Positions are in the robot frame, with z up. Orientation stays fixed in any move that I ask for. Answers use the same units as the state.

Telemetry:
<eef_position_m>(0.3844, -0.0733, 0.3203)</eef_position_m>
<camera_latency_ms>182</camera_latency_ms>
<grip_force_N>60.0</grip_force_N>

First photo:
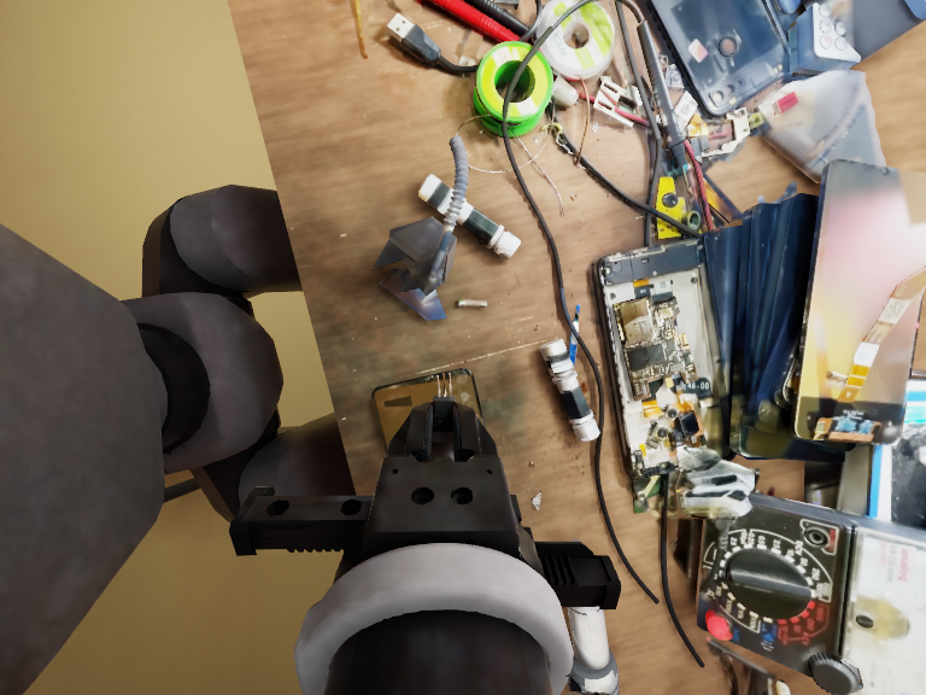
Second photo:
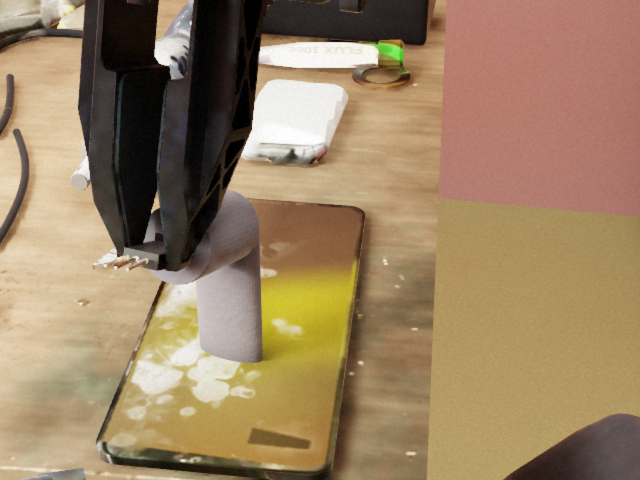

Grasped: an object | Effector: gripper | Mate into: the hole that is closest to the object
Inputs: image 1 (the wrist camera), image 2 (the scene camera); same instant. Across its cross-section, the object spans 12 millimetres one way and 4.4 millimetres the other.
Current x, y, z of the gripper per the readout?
(0.3844, -0.0733, 0.3203)
